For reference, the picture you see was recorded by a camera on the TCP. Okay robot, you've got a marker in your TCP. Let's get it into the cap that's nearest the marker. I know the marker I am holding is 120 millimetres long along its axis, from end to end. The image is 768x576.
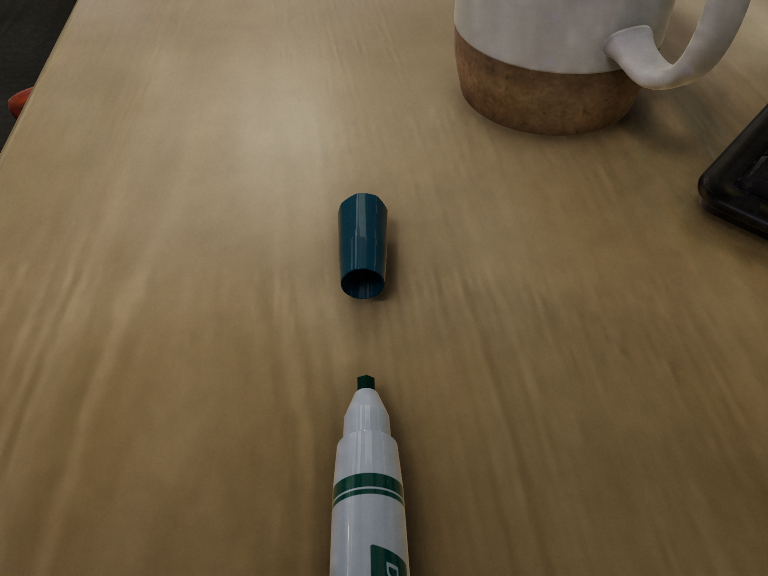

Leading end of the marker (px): (364, 375)
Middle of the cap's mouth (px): (362, 284)
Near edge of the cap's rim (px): (362, 269)

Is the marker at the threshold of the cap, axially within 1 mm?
No
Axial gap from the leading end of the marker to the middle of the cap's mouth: 33.6 mm
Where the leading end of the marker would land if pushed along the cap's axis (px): (363, 290)
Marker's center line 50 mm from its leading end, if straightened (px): (364, 548)

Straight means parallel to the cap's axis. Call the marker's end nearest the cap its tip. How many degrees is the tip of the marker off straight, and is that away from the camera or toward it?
3°, away from the camera

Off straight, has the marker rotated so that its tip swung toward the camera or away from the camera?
Away from the camera

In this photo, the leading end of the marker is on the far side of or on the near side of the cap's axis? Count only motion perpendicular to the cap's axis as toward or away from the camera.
Far side

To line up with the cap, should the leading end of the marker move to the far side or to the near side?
Near side
